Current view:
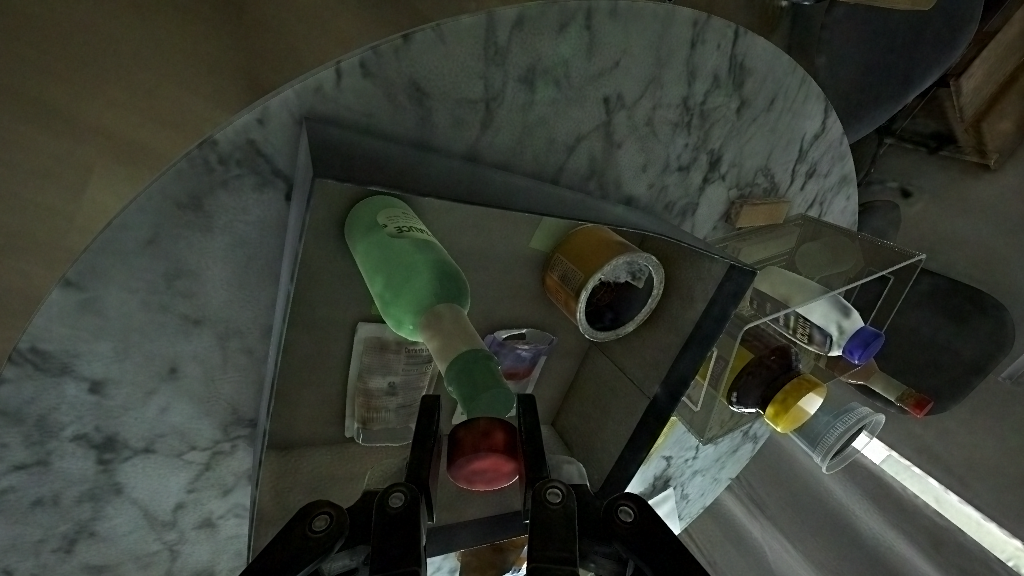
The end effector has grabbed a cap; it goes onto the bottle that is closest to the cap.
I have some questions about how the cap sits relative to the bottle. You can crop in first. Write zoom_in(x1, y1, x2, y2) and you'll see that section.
zoom_in(380, 350, 550, 520)
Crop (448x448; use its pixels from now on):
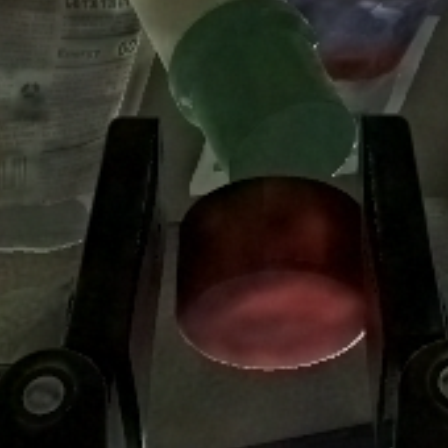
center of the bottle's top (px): [294, 154]
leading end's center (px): [274, 232]
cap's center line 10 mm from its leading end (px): [275, 298]
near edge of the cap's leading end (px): [245, 176]
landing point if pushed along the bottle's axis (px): [244, 172]
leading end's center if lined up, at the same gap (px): [326, 212]
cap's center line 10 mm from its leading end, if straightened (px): [302, 289]
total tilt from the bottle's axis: 21 deg
